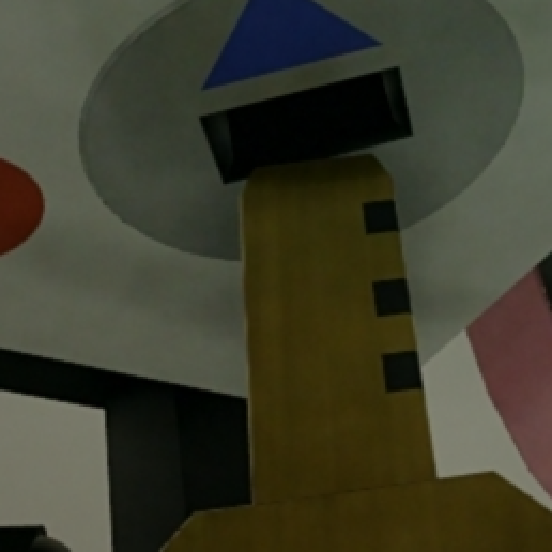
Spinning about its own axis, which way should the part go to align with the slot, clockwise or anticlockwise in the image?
It should go anticlockwise.

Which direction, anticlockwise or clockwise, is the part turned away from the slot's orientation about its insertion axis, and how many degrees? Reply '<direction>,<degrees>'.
clockwise,6

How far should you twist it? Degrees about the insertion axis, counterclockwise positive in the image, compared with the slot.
+6

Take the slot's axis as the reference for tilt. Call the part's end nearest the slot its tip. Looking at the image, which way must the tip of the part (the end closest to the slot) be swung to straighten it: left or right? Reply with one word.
left

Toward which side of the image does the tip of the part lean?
Right

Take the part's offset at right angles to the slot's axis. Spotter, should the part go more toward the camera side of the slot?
Yes

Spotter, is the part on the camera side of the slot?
No
